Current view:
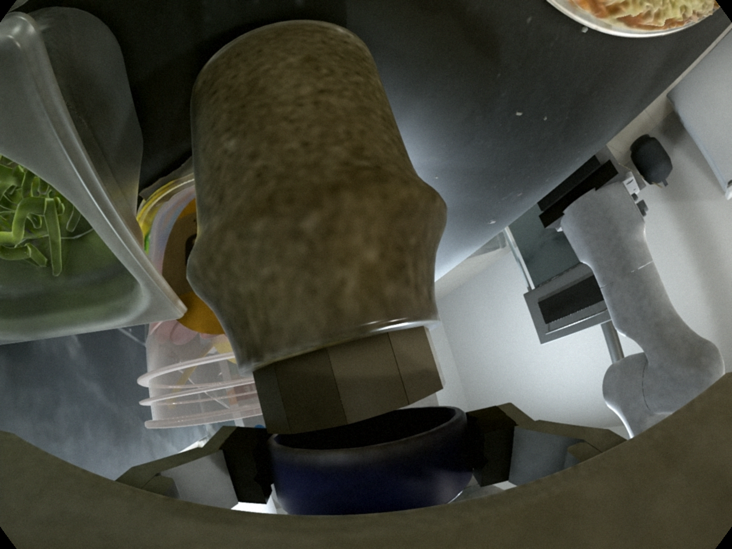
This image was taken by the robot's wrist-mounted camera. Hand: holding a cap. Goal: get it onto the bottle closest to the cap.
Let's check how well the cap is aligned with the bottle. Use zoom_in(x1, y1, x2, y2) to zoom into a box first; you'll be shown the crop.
zoom_in(200, 199, 550, 549)
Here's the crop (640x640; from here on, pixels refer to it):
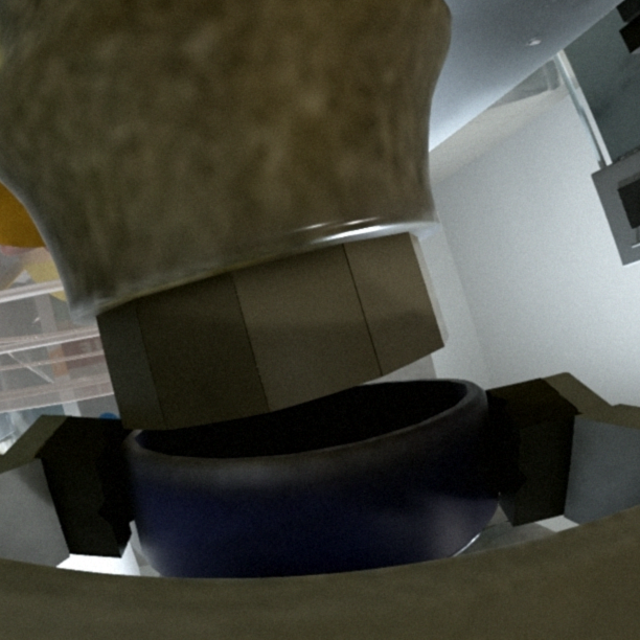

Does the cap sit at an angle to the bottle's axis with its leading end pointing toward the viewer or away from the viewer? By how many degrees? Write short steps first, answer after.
Leading end at [301, 414]
20 mm back along its center line: [321, 527]
If it were straight, that would be at [336, 525]
The difference has a component of 0.6 px away from the viewer
At about 2.05 px/mm, that's 0.6 / 2.05 = 0.3 mm
Its back end leans asin(0.3 / 20) = 1° that way, so its leading end points toward the viewer
So: toward, 1 degree

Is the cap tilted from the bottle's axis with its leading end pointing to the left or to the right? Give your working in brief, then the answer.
Leading end at [301, 414]
20 mm back along its center line: [321, 527]
If it were straight, that would be at [336, 525]
The difference has a component of 15.0 px to the left
At about 6.27 px/mm, that's 15.0 / 6.27 = 2.4 mm
Its back end leans asin(2.4 / 20) = 7° that way, so its leading end points to the right
So: right

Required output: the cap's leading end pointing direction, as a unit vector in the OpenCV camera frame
[-0.15, -0.94, 0.31]

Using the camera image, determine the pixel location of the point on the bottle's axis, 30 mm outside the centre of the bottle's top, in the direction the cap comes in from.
[341, 556]

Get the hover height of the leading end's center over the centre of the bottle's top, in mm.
5.7 mm

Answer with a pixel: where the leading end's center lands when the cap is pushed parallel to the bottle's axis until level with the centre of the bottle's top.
[291, 381]

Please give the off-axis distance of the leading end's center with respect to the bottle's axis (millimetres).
3.5 mm
